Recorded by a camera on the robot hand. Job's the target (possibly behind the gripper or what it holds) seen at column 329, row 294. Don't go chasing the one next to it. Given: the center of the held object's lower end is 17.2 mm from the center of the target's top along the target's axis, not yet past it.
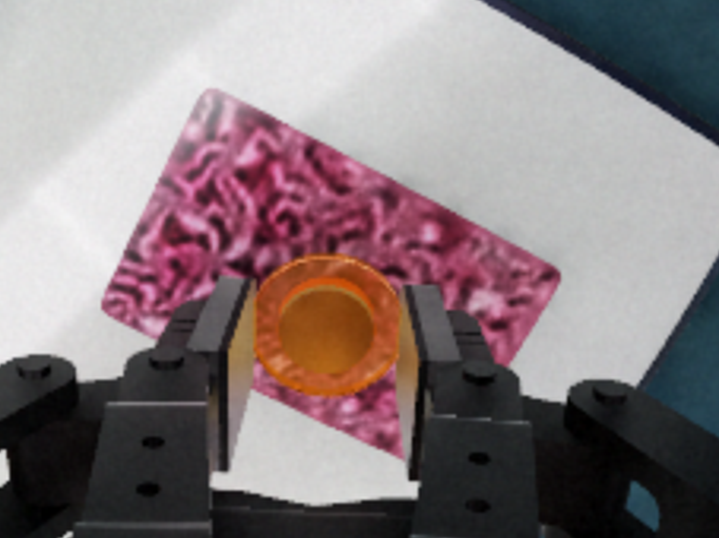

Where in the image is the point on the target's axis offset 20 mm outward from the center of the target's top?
[328, 328]
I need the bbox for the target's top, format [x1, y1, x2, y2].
[95, 81, 567, 475]
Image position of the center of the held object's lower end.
[326, 320]
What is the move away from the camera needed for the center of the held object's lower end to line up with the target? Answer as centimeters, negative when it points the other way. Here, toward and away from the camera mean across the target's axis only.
0.0
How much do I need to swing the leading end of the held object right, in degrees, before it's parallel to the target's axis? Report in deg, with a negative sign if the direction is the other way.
0
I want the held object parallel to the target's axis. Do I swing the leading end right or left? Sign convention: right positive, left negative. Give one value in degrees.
0
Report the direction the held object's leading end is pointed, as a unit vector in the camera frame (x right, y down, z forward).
[0.04, -0.28, 0.96]
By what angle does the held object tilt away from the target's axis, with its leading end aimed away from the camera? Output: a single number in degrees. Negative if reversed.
-5
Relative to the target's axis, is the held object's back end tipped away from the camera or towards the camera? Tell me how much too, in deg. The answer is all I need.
Away, 5 deg
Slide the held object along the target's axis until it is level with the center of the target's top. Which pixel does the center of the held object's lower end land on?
[327, 292]
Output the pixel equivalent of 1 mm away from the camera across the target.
4.4
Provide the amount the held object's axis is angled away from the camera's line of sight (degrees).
26 deg
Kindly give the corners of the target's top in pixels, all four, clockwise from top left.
[206, 81], [567, 272], [436, 475], [95, 309]
